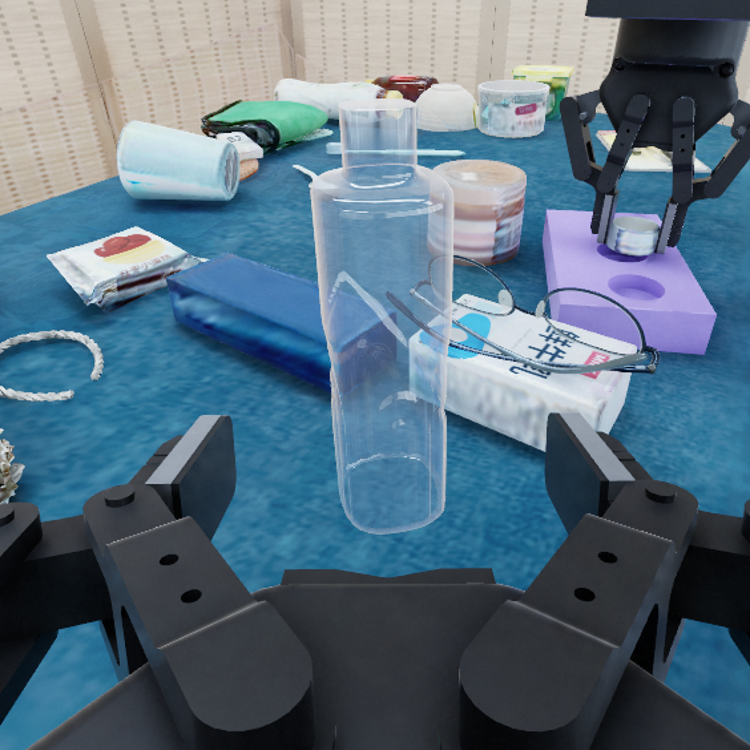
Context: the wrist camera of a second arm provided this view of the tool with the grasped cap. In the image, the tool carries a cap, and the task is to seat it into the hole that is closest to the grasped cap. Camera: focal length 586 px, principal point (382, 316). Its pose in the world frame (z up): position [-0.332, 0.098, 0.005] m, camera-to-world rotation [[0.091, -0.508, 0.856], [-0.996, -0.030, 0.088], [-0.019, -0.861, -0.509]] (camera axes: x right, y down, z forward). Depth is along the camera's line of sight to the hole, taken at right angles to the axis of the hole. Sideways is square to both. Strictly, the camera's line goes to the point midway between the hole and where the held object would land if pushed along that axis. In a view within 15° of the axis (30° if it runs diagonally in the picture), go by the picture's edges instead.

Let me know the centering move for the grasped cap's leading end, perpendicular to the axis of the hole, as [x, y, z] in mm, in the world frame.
[-1.6, 5.9, 0.0]
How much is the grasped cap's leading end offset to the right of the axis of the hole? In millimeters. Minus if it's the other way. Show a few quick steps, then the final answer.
Bottom at (630, 246), hole at (622, 251)
Gap along the axis ≈ 3.6 mm
Pushed straight in, it lands at (629, 251)
Its miss has a component of 7.3 px to the right
Scale that way ≈ 1.44 px/mm
Offset = 7.3 / 1.44 = 5.1 mm
Answer: +5.1
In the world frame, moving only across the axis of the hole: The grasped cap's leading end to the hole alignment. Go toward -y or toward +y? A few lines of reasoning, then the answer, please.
Move to the right ≈ -5.1 mm, along [-0.32, -0.95, 0.00]
Move further from the camera ≈ -3.4 mm, along [0.95, -0.32, 0.00]
y: -5.1 × -0.95 + -3.4 × -0.32 = 5.9 mm
Answer: +y
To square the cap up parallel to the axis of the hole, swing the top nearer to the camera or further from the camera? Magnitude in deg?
nearer, 2 degrees
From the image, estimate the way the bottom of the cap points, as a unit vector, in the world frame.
[-0.04, 0.02, -1.00]
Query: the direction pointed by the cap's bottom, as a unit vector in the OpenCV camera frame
[0.00, 0.88, 0.48]
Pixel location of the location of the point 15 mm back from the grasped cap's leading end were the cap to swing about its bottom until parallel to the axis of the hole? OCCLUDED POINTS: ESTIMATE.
(634, 227)
